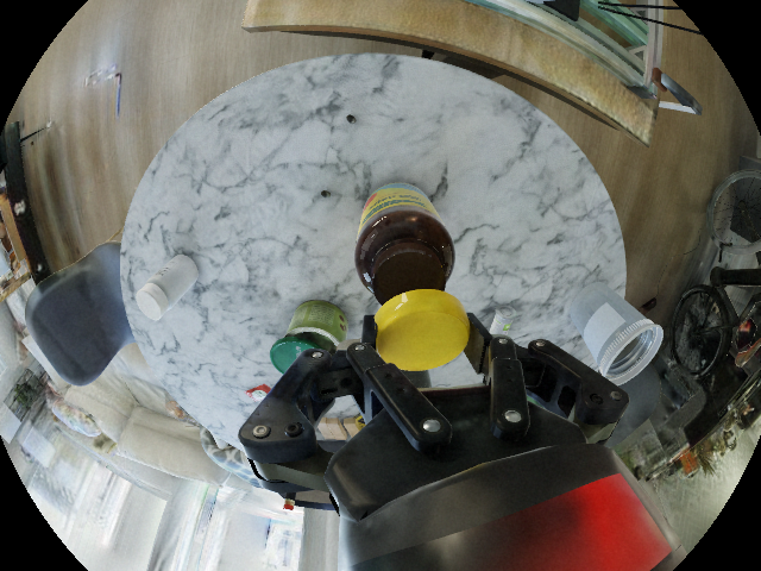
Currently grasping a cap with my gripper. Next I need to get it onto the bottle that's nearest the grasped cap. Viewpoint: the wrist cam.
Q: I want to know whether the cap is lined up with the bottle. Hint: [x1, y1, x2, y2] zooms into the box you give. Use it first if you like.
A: [320, 220, 480, 380]
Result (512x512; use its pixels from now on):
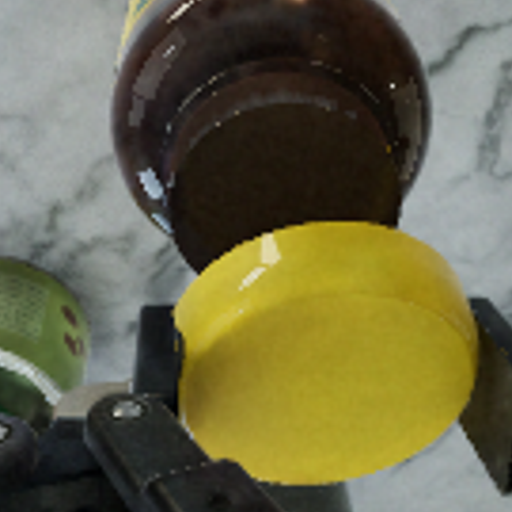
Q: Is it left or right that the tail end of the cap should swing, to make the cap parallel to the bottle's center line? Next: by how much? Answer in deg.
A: Left, 1°
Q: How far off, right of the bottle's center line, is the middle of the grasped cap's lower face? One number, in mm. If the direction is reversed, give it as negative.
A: 2.3
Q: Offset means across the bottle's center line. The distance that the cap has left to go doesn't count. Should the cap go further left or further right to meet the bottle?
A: left
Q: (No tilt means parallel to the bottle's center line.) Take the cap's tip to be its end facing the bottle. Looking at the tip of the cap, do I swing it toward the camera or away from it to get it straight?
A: Away
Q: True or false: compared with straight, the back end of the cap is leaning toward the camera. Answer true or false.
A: false
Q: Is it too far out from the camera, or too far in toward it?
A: Too far out from the camera, 9.5 mm.
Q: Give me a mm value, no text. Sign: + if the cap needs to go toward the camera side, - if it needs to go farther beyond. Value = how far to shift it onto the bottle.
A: 9.5
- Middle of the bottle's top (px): x=286, y=211
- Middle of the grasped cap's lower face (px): x=319, y=338
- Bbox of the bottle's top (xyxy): [166, 101, 402, 307]
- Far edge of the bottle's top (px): x=302, y=305
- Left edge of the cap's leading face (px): x=170, y=363
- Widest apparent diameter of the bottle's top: 236 px
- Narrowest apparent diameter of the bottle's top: 201 px
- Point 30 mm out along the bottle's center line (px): x=300, y=299
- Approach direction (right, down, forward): [0.00, -0.52, 0.85]
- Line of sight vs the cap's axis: 48°
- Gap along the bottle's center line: 30.4 mm
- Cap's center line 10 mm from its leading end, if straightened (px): x=325, y=375
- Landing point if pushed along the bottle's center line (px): x=303, y=247
